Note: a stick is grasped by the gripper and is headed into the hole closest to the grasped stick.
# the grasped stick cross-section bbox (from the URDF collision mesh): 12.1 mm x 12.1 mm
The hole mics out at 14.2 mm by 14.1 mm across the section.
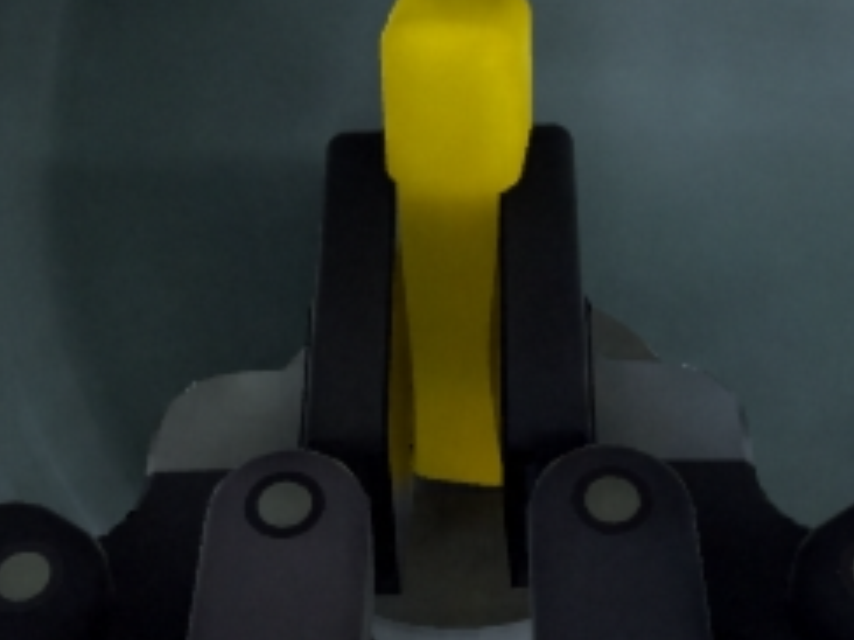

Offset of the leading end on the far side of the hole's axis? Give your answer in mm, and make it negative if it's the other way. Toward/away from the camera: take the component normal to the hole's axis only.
-3.7

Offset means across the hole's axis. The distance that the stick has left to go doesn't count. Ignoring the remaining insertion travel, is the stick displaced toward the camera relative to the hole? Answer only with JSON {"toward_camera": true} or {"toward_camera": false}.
{"toward_camera": true}

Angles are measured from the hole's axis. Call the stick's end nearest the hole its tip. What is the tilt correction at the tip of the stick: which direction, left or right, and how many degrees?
Right, 4°

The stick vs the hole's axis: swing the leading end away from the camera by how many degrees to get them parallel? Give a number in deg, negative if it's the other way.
6

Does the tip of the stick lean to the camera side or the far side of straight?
It leans to the camera side, by 6°.

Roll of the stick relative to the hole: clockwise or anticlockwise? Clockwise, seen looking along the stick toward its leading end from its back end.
clockwise

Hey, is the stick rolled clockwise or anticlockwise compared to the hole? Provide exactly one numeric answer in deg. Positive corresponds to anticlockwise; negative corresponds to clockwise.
-9

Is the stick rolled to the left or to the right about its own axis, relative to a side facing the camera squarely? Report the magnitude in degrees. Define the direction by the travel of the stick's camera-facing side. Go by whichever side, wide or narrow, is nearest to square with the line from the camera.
11° left

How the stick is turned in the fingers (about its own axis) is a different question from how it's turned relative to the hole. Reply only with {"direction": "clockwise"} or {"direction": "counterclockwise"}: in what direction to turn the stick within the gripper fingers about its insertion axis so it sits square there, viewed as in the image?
{"direction": "counterclockwise"}

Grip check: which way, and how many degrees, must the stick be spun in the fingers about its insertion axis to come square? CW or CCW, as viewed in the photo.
CCW 10°

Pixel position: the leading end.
(468, 450)

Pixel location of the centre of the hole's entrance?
(467, 437)

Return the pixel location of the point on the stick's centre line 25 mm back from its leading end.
(463, 255)

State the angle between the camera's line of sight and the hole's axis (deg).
40

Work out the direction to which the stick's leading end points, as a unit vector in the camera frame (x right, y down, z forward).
[0.04, 0.86, 0.50]

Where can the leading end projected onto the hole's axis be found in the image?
(465, 422)

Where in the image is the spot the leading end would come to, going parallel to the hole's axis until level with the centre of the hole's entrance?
(470, 466)
